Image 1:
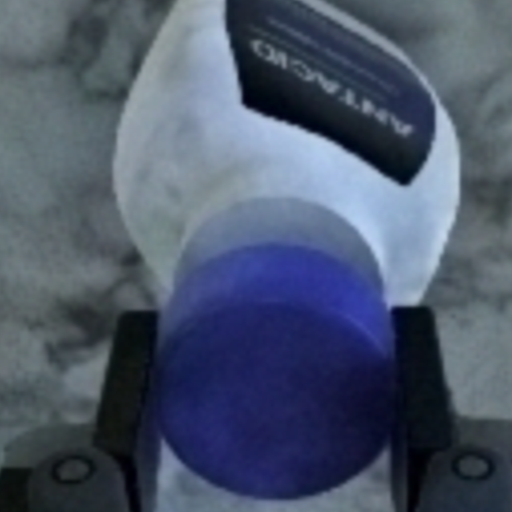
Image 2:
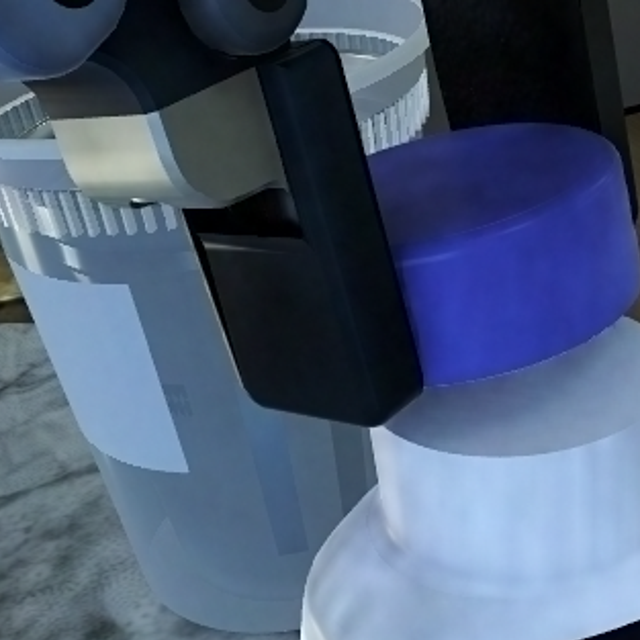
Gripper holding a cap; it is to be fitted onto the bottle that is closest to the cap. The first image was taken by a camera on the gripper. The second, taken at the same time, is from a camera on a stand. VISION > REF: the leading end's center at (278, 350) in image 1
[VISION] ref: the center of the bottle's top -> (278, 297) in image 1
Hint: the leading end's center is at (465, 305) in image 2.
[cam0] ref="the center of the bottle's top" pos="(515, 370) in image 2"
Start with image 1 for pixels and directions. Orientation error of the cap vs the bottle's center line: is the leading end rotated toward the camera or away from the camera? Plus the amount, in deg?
5 degrees toward

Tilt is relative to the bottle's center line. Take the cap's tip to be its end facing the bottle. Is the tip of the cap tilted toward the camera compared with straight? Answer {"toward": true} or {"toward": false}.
{"toward": true}

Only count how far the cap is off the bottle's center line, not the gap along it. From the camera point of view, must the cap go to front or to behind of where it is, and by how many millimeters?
To front, 6.1 mm

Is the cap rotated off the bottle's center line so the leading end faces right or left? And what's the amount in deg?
1 degree left

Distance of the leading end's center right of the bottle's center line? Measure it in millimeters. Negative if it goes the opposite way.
0.6

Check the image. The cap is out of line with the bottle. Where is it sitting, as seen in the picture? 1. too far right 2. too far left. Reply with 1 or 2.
1
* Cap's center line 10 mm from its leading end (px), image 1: (277, 385)
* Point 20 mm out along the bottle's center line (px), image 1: (273, 354)
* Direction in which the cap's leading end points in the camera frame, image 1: [-0.02, -0.52, 0.85]
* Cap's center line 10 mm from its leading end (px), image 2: (448, 224)
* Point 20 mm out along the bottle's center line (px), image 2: (499, 207)
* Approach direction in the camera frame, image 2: [0.17, 0.83, 0.52]
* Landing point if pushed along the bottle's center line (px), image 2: (471, 359)
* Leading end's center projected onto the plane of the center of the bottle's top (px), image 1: (279, 330)
